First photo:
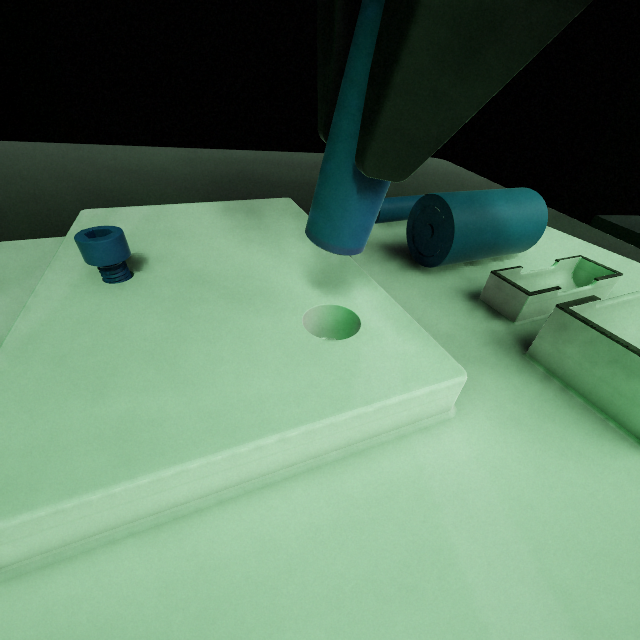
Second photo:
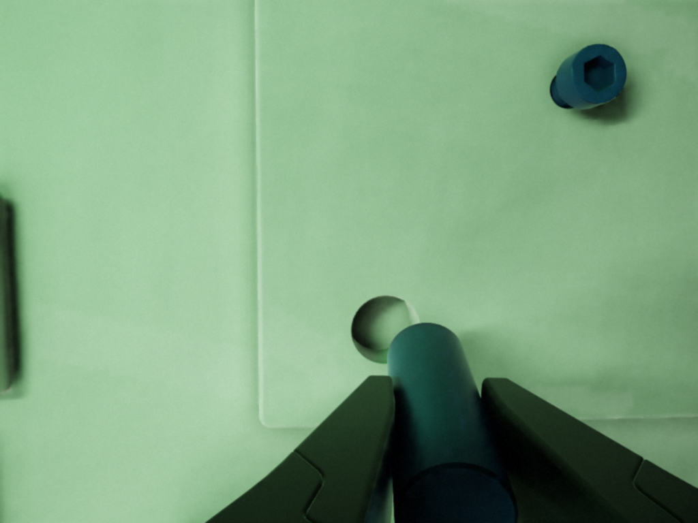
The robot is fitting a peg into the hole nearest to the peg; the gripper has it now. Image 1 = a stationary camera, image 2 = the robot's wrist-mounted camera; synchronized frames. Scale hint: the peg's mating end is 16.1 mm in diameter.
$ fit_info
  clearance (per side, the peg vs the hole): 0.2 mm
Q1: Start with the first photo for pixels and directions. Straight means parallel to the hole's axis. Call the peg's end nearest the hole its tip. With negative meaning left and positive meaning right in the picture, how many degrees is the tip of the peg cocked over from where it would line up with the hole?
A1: -12°
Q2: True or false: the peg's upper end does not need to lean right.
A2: true
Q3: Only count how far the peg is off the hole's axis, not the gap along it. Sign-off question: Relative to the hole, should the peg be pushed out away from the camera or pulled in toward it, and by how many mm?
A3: In toward the camera, 5.0 mm
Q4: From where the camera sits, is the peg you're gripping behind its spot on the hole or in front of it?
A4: Behind
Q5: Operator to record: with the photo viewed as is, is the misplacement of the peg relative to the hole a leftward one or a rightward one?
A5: Leftward
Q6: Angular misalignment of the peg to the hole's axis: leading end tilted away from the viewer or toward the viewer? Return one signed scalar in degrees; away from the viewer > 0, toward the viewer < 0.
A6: 2
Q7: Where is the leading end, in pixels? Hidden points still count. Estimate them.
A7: (334, 240)
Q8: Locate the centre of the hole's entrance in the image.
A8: (331, 320)
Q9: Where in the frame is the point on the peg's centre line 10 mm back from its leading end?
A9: (346, 202)
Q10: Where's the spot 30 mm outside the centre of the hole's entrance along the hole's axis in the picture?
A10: (341, 218)
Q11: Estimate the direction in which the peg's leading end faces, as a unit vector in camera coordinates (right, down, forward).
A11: [-0.26, 0.74, 0.62]
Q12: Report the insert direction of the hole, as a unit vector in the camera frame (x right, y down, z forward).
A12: [-0.05, 0.79, 0.61]
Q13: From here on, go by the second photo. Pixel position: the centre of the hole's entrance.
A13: (385, 329)
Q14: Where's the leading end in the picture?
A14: (425, 357)
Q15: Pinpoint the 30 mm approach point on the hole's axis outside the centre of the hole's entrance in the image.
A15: (408, 362)
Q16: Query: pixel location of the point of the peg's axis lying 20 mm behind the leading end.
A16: (434, 406)
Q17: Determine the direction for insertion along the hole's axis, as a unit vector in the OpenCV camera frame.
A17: [-0.08, -0.10, 0.99]
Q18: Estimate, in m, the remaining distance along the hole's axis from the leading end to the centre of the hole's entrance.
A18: 0.0224 m
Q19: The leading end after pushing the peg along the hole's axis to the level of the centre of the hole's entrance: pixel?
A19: (406, 334)
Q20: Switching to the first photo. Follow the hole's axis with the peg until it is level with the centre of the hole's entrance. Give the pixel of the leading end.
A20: (328, 310)
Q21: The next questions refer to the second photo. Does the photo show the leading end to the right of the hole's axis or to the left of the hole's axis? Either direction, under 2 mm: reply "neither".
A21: Right
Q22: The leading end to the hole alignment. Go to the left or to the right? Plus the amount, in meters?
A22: 0.0051 m left
